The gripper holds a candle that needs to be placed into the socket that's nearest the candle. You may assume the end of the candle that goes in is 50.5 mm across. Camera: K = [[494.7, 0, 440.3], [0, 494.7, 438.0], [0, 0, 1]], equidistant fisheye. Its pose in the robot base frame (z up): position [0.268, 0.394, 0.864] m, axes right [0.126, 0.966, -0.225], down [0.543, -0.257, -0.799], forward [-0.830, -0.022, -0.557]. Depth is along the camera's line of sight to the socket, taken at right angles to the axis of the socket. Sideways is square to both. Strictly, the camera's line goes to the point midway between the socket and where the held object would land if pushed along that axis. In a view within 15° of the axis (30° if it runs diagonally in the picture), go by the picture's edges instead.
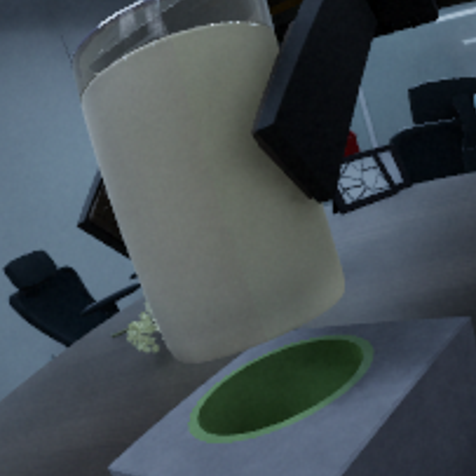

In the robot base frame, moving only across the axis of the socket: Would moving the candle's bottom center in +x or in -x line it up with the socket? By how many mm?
-x, 1 mm

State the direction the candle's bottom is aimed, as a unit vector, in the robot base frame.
[0.02, -0.01, -1.00]

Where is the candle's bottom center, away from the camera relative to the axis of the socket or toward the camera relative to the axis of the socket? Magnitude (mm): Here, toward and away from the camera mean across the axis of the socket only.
toward, 2 mm

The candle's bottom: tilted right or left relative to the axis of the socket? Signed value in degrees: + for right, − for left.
-1

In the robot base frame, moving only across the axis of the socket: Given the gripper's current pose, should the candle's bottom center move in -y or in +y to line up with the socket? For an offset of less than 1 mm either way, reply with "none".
-y

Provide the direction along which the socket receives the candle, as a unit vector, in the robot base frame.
[0.00, 0.00, -1.00]

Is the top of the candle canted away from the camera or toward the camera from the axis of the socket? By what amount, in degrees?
away, 1°

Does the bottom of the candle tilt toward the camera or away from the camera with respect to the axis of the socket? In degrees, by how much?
toward, 1°

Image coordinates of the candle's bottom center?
[259, 320]

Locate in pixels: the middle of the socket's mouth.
[277, 381]

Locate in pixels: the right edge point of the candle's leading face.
[343, 287]

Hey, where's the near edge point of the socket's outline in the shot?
[292, 417]

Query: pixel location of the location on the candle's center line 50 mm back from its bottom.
[199, 144]

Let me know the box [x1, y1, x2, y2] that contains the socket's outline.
[198, 339, 362, 435]

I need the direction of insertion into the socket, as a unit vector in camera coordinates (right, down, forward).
[0.23, 0.80, 0.56]

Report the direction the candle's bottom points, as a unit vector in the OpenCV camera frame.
[0.22, 0.81, 0.54]

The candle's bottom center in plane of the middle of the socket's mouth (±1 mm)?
no

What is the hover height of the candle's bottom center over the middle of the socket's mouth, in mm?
19 mm

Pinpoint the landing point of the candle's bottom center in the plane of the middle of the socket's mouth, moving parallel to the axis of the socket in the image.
[284, 380]

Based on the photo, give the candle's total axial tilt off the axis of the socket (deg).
2°
